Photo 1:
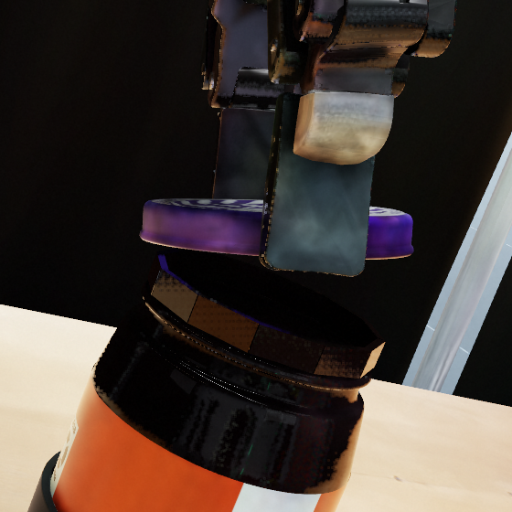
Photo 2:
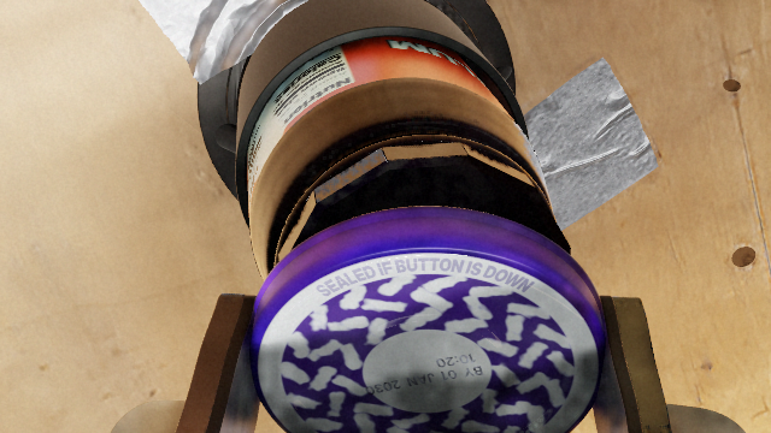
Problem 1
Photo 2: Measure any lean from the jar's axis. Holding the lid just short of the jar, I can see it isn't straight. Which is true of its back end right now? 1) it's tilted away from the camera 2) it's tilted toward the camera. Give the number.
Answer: 1
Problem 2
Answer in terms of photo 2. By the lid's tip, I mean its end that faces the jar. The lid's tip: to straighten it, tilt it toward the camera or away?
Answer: Away, by 13°.
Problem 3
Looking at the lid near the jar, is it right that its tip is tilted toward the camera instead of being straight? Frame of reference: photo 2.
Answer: Yes
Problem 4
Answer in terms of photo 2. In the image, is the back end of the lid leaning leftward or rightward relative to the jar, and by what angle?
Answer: Leftward, 14°
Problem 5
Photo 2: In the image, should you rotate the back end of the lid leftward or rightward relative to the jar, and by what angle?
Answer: Rightward, 14°
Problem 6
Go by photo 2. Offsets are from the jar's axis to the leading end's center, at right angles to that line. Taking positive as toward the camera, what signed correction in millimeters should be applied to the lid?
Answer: +2 mm
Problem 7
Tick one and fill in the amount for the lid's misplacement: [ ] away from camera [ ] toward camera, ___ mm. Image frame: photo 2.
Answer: Away from camera, 2 mm
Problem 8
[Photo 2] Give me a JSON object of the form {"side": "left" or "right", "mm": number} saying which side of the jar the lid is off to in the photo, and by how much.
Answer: {"side": "left", "mm": 3}
